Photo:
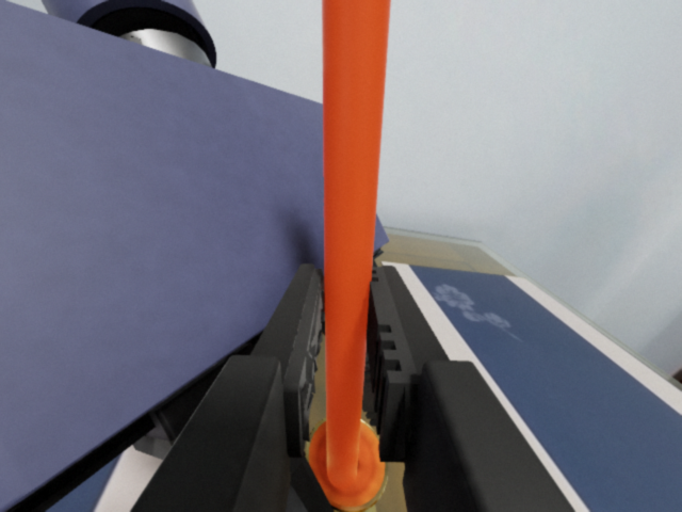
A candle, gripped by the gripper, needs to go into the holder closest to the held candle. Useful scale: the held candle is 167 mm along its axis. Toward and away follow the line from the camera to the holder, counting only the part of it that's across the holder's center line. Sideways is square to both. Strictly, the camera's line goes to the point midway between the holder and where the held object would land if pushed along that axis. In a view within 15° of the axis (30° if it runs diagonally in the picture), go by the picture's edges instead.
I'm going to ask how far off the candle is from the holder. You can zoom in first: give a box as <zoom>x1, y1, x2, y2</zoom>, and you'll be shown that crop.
<zoom>240, 342, 410, 512</zoom>
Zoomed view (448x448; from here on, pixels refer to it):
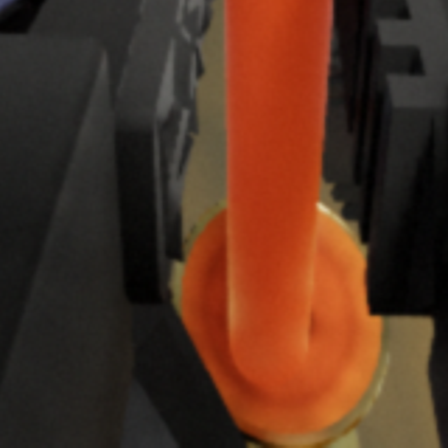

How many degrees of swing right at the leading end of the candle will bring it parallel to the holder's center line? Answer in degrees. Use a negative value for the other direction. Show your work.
Leading end at (268,341)
50 mm back along its center line: (275,109)
If it were straight, that would be at (361,124)
The difference has a component of 85.0 px left
At about 9.1 px/mm, that's 85.0 / 9.1 = 9.3 mm
Its tail end leans asin(9.3 / 50) = 11° that way, so its leading end points right
=> -11

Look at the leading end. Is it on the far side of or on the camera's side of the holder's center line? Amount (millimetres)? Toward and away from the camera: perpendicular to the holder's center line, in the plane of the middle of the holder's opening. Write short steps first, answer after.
Leading end at (268,341), holder at (282,298)
Gap along the axis ≈ 1.1 mm
Pushed straight in, it lands at (267,344)
Its miss has a component of 48.2 px towards the camera
Scale that way ≈ 7.16 px/mm
Offset = 48.2 / 7.16 = 6.7 mm
=> 6.7 mm to the camera's side

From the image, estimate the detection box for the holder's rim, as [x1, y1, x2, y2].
[186, 197, 377, 426]

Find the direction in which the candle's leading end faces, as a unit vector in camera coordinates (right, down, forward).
[-0.01, 0.90, 0.44]

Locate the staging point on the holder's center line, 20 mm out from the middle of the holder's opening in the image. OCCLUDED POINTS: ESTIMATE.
(313,225)

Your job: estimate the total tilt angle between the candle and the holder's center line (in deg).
11
